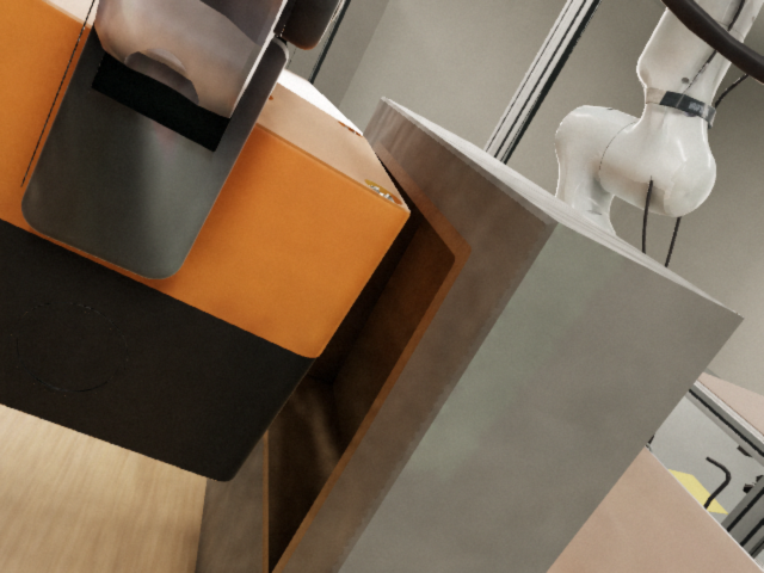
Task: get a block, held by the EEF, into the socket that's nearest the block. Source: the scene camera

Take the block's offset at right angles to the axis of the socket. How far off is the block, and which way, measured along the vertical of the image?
7.4 mm toward the top
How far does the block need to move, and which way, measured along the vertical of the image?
7.4 mm toward the bottom
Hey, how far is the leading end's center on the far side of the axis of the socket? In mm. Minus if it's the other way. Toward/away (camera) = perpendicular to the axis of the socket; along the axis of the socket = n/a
8.2
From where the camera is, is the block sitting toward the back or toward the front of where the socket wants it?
back
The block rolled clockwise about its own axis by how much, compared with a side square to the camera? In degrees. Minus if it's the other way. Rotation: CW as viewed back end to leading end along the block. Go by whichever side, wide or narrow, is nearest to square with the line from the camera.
21
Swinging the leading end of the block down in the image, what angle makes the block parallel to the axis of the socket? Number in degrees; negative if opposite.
-5
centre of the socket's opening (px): [330, 327]
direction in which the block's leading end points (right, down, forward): [0.83, 0.44, 0.33]
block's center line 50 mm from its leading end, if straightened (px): [91, 197]
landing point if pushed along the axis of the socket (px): [333, 293]
